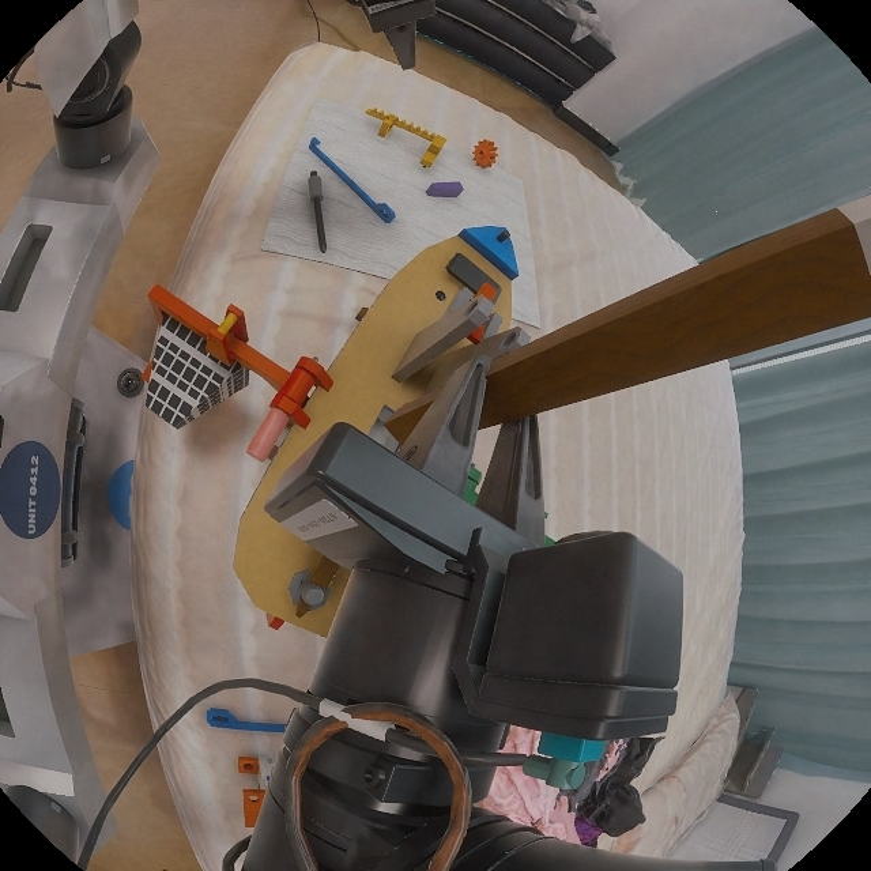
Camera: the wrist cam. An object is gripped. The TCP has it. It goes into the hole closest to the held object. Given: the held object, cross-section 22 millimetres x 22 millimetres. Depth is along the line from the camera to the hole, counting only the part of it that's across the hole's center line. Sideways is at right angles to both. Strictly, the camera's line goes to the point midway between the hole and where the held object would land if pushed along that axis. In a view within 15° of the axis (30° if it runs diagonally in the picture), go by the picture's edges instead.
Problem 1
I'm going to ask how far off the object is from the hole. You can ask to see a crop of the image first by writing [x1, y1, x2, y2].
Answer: [310, 360, 450, 500]
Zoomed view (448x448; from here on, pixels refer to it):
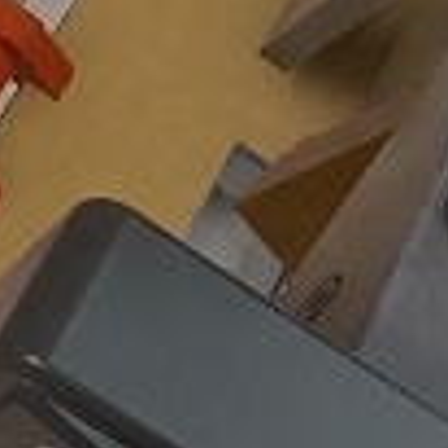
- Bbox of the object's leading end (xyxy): [228, 136, 368, 290]
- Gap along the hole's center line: 2.7 cm
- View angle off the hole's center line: 24°
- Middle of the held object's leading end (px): (300, 212)
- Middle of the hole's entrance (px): (250, 231)
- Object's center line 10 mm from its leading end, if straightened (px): (322, 203)
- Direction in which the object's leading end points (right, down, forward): [-0.50, 0.16, 0.85]
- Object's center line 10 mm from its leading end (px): (323, 203)

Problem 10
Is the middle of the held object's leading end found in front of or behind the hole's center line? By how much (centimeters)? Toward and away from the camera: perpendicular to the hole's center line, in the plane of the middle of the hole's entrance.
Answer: In front, 0.1 cm
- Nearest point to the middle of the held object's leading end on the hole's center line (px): (301, 209)

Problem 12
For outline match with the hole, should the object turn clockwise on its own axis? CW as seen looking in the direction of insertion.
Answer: No

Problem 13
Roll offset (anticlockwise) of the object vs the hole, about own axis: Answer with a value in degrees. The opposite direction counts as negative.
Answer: -16
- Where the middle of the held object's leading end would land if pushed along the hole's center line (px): (249, 234)

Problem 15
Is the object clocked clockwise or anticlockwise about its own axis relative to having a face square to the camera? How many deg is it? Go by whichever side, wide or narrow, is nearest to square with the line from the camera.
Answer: Anticlockwise, 22°
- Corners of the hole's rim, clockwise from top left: (237, 141), (326, 201), (264, 323), (170, 264)
